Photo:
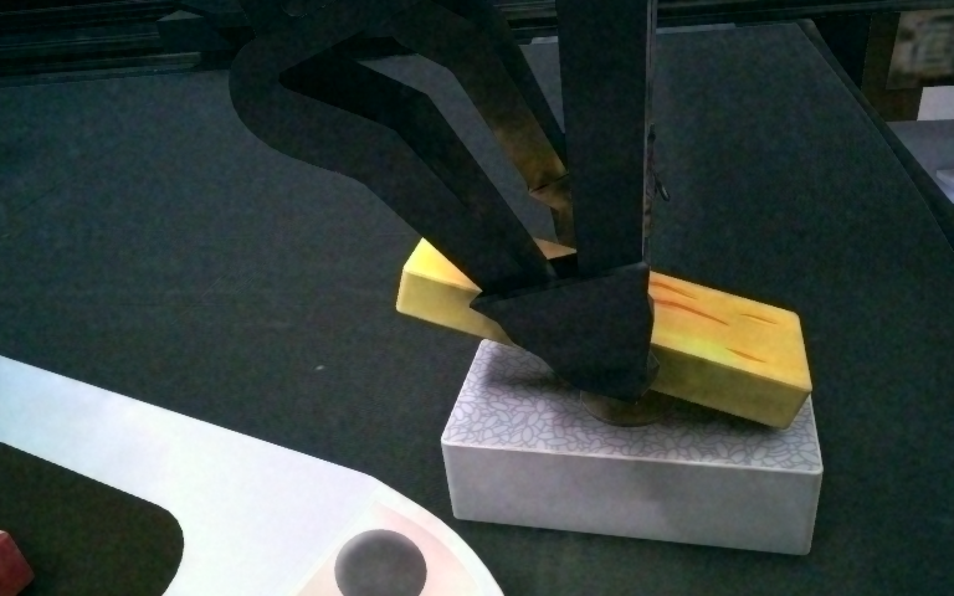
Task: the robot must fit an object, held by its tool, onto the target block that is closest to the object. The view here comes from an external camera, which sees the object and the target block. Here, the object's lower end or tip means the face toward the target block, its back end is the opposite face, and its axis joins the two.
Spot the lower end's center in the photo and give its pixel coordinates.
x=593, y=334
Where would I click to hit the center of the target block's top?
x=627, y=391
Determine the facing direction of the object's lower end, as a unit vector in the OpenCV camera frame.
[-0.18, 0.80, 0.56]
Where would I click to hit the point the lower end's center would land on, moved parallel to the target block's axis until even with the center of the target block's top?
x=594, y=383
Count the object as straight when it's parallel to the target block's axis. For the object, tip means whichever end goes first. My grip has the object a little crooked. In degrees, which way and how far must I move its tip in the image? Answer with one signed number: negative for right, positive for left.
-17°
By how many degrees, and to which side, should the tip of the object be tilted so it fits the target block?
17° to the right
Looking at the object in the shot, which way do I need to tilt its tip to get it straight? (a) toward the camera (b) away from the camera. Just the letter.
a
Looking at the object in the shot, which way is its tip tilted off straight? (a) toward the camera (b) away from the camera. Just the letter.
b
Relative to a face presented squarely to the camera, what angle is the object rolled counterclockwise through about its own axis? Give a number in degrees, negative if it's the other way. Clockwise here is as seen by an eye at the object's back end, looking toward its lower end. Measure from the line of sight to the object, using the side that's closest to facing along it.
+4
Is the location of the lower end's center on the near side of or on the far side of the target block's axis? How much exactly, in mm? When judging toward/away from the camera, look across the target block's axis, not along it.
2.8 mm to the far side
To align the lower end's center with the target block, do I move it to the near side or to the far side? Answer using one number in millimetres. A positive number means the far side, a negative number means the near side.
-2.8
